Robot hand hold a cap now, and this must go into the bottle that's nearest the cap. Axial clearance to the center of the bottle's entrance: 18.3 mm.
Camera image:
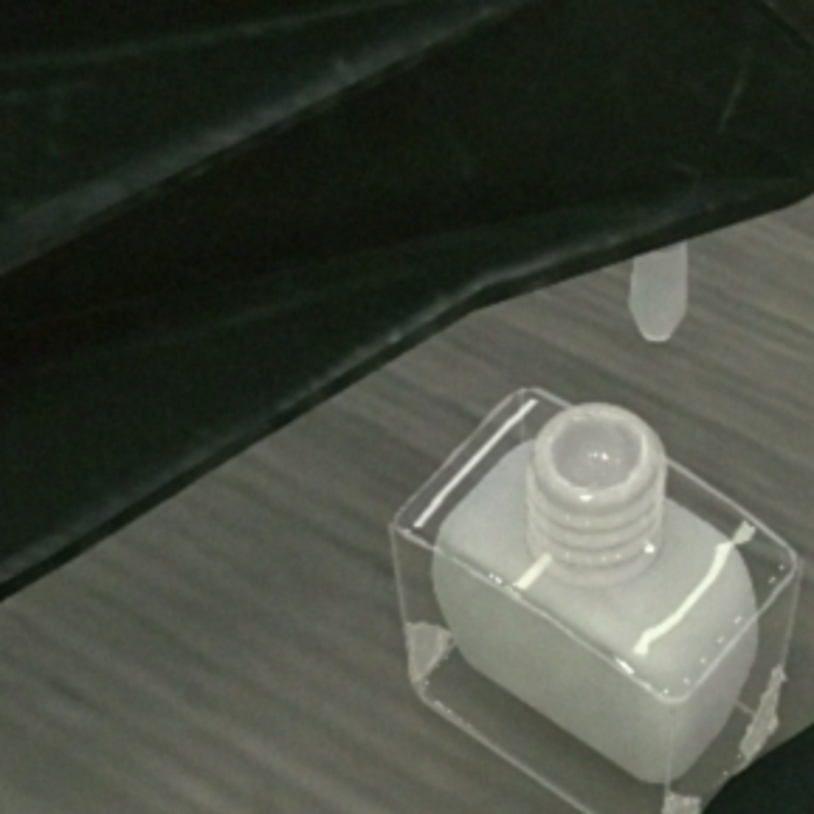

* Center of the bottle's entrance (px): [596, 450]
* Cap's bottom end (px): [655, 330]
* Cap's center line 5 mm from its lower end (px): [658, 290]
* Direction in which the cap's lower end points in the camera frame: [0.04, 0.55, 0.84]
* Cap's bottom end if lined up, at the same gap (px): [598, 313]
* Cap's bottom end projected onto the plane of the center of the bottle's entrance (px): [648, 467]
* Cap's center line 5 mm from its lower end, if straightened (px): [657, 289]
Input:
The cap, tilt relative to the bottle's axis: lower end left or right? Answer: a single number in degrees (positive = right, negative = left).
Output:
-1
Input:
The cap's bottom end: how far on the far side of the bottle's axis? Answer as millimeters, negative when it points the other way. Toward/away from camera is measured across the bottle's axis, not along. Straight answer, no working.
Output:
-2
